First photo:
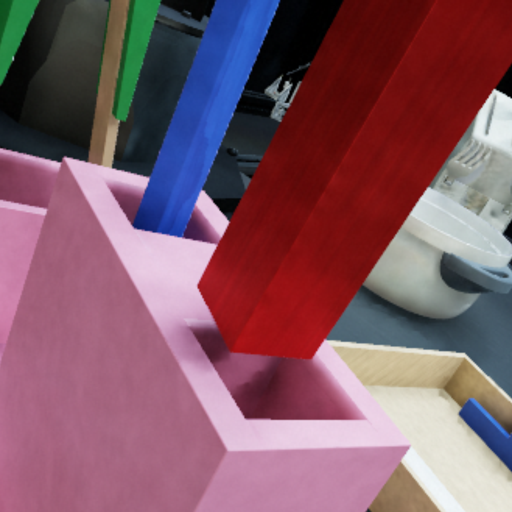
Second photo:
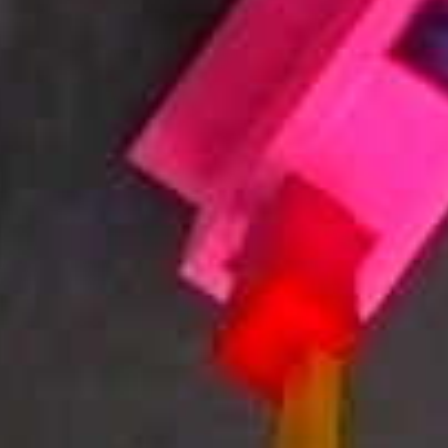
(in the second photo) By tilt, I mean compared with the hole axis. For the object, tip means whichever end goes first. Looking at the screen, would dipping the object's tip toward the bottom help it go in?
Yes
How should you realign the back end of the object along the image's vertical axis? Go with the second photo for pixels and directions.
Tilt it up
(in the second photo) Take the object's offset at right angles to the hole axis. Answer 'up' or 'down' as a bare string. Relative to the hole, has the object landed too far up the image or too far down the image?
up
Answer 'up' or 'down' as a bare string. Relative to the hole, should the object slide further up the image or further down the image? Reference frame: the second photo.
down
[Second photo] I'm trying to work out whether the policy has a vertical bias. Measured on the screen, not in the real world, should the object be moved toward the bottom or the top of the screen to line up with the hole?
Bottom
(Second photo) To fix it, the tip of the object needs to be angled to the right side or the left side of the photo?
It needs to be angled to the left side.
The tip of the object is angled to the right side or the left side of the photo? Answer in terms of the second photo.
It is angled to the right side.
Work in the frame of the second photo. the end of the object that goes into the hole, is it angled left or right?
right
